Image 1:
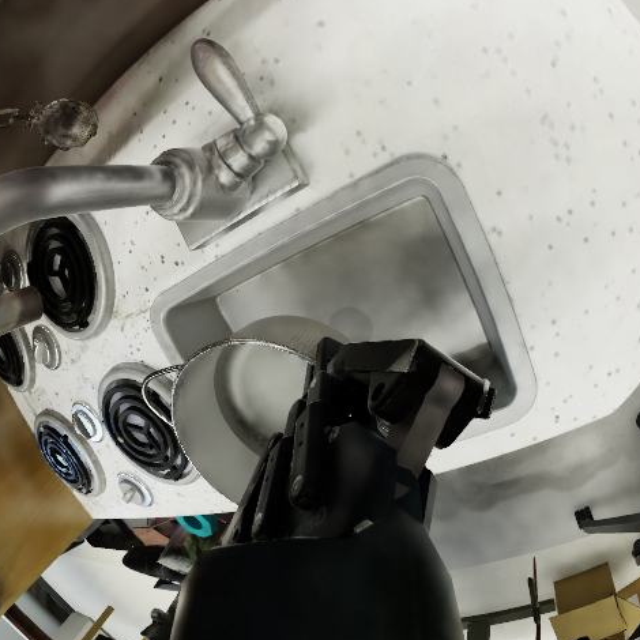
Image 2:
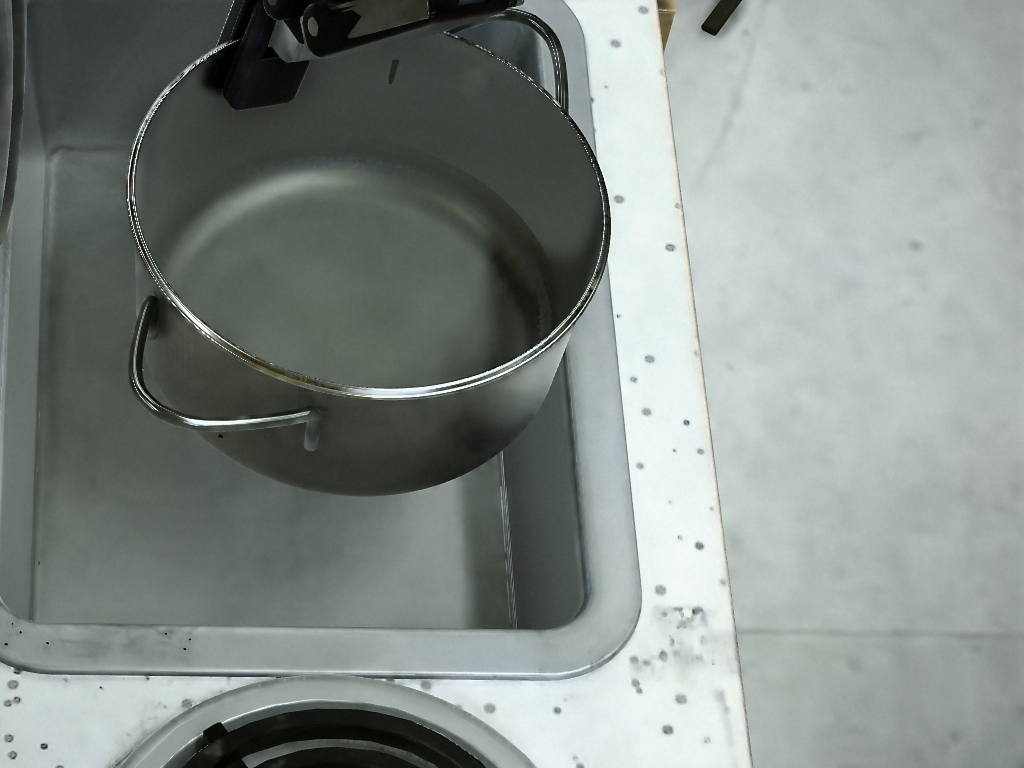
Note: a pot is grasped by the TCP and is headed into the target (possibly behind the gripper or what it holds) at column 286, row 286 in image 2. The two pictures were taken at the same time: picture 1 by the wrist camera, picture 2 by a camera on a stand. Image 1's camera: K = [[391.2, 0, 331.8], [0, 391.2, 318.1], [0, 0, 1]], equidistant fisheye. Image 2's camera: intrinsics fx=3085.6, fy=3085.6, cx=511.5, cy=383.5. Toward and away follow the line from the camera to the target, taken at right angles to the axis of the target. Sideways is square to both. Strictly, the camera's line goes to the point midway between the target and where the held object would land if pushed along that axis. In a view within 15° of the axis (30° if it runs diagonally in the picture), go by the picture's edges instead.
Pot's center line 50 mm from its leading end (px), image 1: (273, 434)
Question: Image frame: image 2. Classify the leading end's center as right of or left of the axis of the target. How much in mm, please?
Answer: Right, 18.9 mm
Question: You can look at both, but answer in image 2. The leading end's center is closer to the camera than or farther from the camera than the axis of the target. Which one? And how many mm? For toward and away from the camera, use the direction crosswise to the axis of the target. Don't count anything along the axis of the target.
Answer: Closer, 20.3 mm
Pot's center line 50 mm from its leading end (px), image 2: (366, 225)
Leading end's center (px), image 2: (346, 335)
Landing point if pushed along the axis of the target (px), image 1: (304, 386)
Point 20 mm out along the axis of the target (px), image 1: (313, 370)
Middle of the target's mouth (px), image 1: (321, 357)
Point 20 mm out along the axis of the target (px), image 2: (292, 244)
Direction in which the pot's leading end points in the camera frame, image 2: [-0.15, 0.58, 0.80]
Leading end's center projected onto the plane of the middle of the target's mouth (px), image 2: (343, 353)
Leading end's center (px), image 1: (300, 392)
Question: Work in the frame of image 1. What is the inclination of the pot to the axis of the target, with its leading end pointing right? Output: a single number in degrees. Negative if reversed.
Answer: 0
